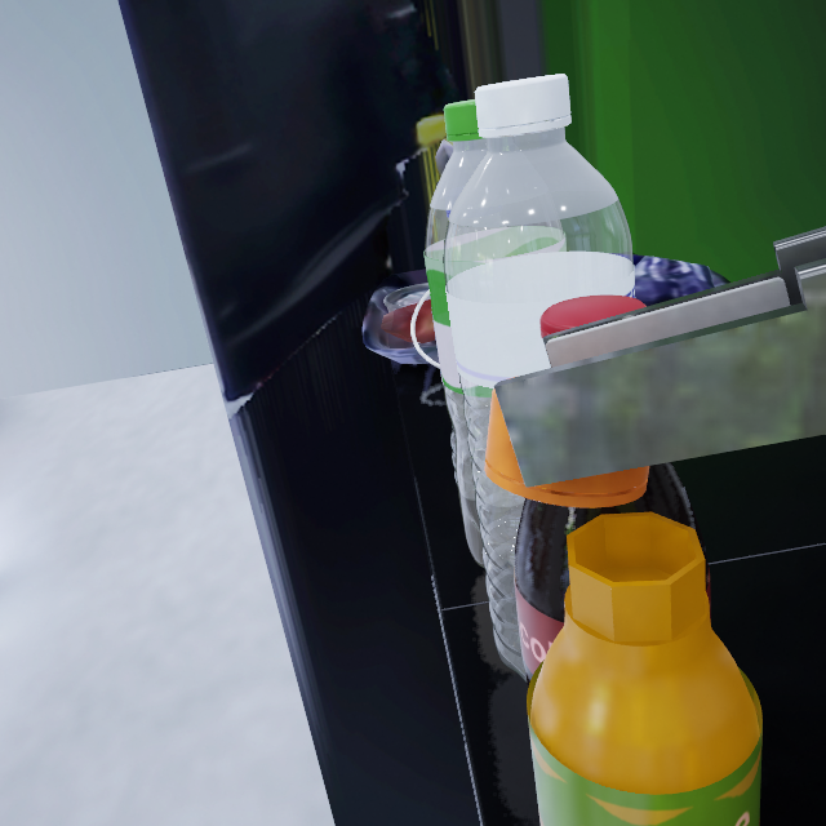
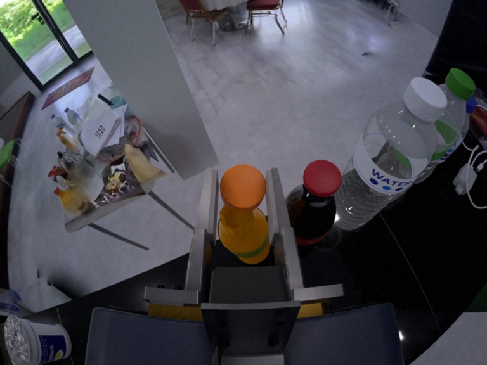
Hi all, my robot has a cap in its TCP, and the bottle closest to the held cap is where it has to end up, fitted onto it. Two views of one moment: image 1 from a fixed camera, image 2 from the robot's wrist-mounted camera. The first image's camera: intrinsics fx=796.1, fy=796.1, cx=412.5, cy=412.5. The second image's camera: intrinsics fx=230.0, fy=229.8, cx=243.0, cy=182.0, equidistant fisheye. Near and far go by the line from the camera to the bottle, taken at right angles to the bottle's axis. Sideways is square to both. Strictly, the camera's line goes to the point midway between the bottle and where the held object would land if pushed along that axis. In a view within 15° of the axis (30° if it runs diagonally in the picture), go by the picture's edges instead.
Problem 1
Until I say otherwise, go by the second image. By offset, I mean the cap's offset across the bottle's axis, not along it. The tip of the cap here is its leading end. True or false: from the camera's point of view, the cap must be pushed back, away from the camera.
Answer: False

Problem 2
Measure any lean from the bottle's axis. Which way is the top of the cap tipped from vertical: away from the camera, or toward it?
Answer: toward

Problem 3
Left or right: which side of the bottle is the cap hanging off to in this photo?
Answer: right

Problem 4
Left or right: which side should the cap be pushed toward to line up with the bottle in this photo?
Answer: left

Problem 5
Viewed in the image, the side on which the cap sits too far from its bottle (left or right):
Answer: Right

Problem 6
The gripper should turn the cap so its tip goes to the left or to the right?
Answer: So the tip goes to the right.
